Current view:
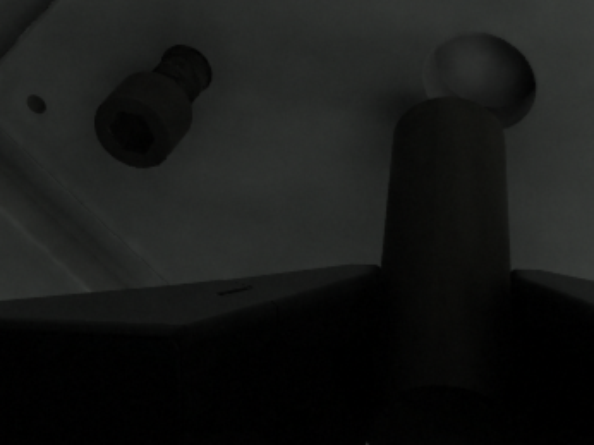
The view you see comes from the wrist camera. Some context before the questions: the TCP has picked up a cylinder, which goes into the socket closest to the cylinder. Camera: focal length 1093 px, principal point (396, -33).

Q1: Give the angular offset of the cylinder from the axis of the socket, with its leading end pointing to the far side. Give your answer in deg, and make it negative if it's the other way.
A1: -2
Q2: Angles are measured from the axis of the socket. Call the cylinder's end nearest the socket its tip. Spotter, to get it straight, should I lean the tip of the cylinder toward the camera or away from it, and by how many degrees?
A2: Away from the camera, 2°
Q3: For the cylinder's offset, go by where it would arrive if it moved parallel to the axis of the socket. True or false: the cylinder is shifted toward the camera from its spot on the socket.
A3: False
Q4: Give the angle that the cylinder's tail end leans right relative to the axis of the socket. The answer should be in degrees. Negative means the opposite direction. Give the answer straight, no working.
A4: 13
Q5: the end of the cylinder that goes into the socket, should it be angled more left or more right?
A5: right
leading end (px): (449, 139)
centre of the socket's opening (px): (478, 83)
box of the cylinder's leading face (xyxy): [393, 94, 505, 182]
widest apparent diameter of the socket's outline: 113 px
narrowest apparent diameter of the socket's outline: 95 px
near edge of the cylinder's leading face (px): (466, 96)
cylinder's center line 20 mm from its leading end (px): (446, 239)
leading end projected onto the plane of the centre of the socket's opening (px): (466, 96)
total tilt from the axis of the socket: 13°
